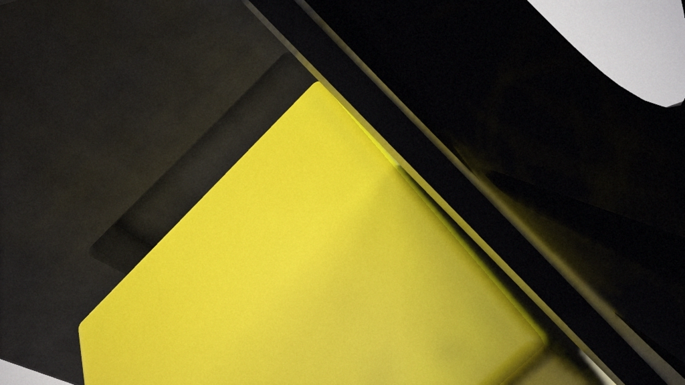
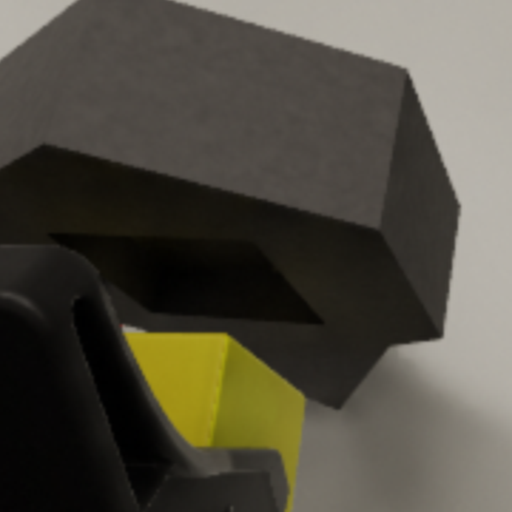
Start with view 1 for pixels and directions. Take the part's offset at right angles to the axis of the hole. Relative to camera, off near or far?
Near
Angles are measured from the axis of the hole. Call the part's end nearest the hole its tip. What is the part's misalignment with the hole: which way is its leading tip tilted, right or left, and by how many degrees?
Left, 4 degrees
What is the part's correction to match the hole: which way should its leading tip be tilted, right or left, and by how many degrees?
Right, 4 degrees
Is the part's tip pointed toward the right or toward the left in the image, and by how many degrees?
Toward the left, 4°
